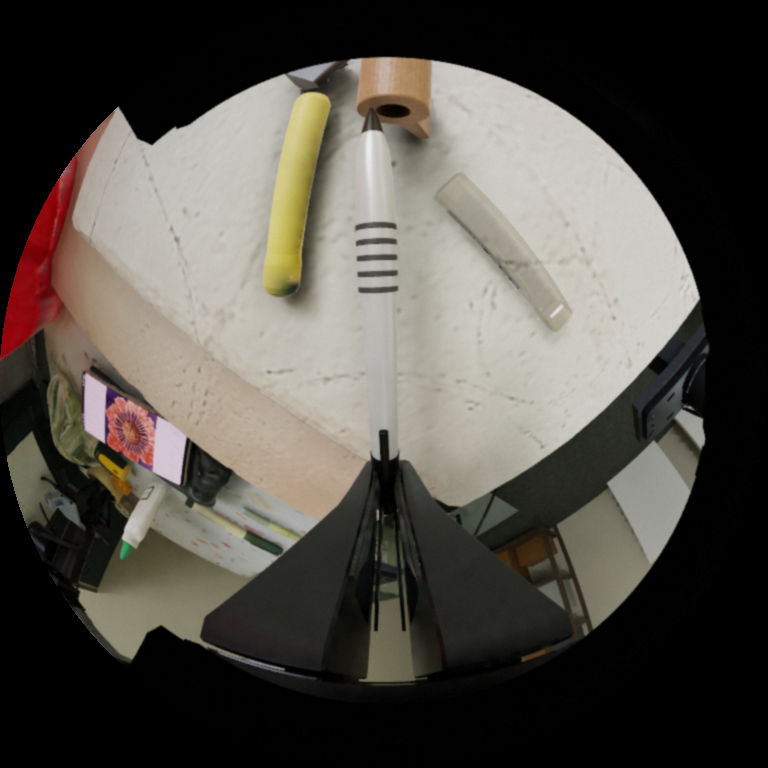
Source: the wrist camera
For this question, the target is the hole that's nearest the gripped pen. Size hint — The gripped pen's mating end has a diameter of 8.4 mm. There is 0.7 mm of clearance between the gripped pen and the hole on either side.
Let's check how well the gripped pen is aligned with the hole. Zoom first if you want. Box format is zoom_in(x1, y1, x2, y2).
zoom_in(260, 50, 430, 220)
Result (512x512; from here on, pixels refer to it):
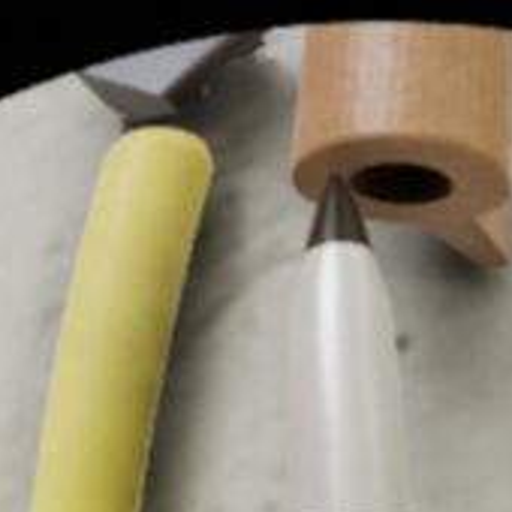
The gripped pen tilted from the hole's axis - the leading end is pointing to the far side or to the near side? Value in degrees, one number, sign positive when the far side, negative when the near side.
+6
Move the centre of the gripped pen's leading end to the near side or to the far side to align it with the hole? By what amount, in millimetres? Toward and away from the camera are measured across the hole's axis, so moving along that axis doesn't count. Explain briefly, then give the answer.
Leading end at (335, 174), hole at (401, 184)
Gap along the axis ≈ 1.6 mm
Pushed straight in, it lands at (336, 160)
Its miss has a component of 20.2 px to the near side
Scale that way ≈ 4.37 px/mm
Offset = 20.2 / 4.37 = 4.6 mm
=> 4.6 mm to the far side
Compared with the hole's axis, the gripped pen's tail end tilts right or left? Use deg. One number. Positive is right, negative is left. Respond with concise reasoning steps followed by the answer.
Leading end at (335, 174)
30 mm back along its center line: (345, 457)
If it were straight, that would be at (315, 464)
The difference has a component of 30.8 px right
At about 11.82 px/mm, that's 30.8 / 11.82 = 2.6 mm
Its tail end leans asin(2.6 / 30) = 5° that way, so its leading end points left
=> +5
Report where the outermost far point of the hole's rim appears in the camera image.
(397, 203)
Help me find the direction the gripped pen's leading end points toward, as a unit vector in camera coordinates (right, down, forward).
[-0.03, -0.90, -0.43]
